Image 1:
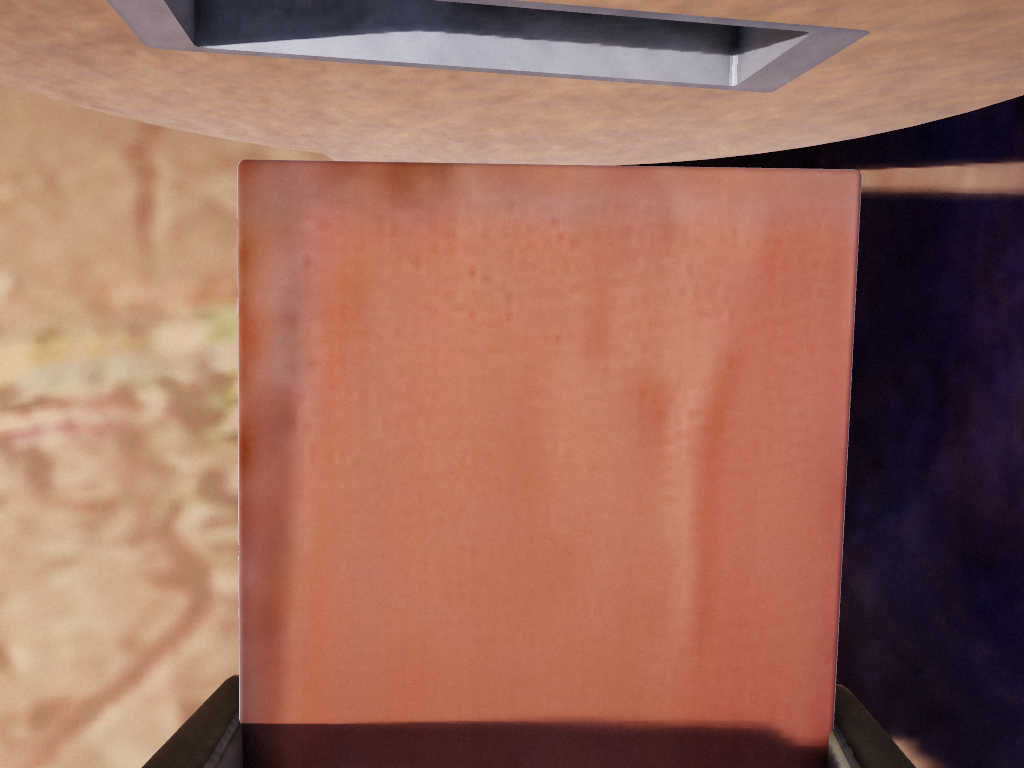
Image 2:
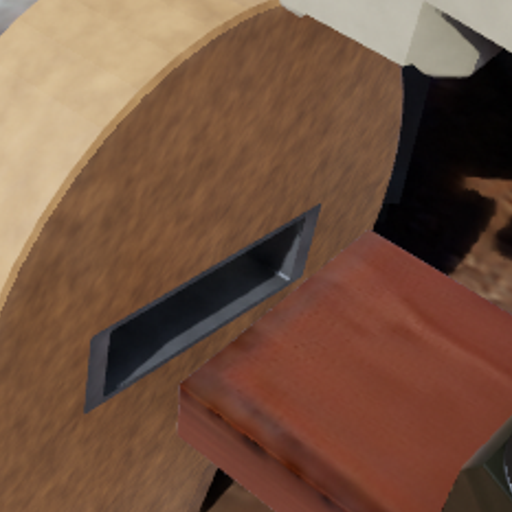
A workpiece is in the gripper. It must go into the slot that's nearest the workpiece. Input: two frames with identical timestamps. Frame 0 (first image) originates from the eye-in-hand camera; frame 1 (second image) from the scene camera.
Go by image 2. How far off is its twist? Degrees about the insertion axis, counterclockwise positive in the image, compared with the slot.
+10
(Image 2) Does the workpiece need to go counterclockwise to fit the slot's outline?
No
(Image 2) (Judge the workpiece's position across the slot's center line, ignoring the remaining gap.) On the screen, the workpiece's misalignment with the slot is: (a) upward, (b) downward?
(a) upward
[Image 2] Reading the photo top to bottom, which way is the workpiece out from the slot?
Toward the top
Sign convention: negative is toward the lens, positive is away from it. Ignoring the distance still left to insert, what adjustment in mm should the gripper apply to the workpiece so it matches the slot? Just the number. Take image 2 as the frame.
-6.2
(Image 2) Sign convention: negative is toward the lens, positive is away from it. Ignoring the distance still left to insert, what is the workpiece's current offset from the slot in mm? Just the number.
6.2
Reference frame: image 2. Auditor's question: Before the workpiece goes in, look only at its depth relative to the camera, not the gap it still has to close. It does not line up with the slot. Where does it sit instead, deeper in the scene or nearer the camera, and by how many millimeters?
Deeper in the scene, 6.2 mm
